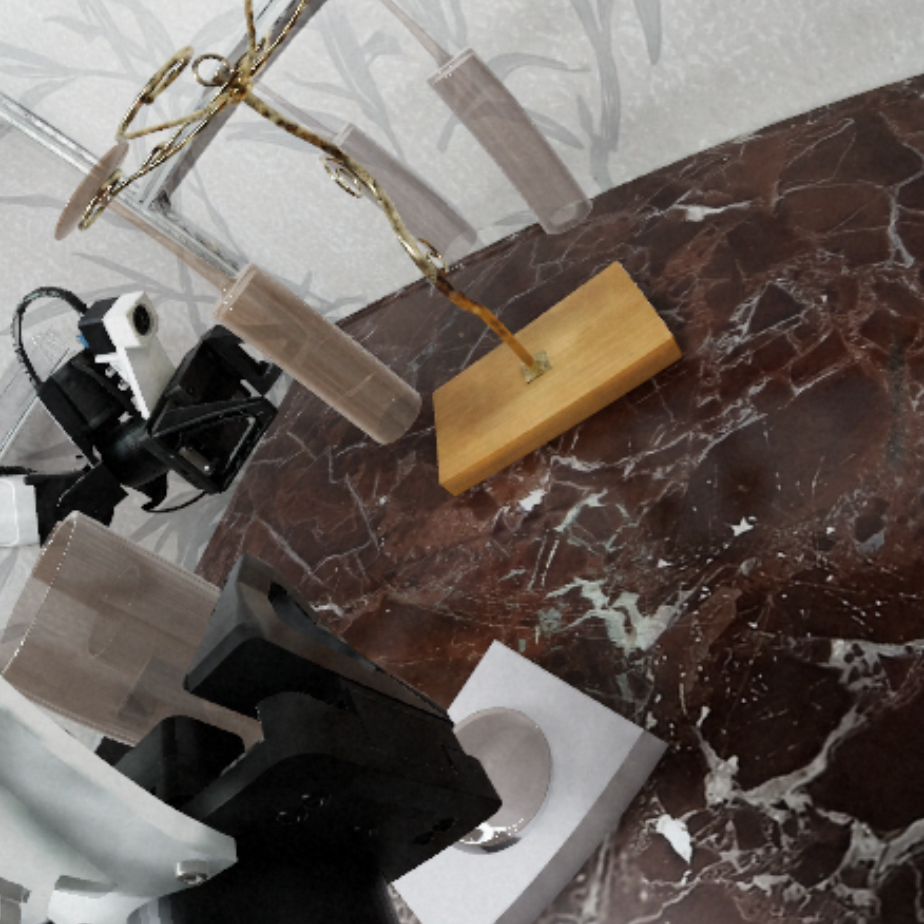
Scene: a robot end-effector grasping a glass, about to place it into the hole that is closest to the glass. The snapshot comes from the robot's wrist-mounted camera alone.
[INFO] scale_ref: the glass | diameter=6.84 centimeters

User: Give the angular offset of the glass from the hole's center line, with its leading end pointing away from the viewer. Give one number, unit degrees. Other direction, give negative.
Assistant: 0.9
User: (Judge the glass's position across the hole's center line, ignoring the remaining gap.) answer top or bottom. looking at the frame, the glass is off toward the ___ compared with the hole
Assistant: top
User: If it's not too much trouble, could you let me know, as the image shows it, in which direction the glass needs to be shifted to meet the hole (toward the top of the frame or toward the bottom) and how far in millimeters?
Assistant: Toward the bottom of the frame, 3.0 mm
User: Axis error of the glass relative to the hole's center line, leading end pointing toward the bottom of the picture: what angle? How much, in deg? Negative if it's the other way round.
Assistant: -0.6
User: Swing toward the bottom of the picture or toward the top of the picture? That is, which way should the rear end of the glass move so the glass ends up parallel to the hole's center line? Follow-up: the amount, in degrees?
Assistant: Up, 0.6°
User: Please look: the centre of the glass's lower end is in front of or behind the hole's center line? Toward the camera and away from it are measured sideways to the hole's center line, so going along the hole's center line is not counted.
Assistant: In front
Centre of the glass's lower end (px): (486, 776)
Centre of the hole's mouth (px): (487, 782)
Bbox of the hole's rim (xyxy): [428, 712, 554, 854]
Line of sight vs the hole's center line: 34.1°
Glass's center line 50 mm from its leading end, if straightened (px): (421, 756)
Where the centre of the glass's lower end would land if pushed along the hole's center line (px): (497, 779)
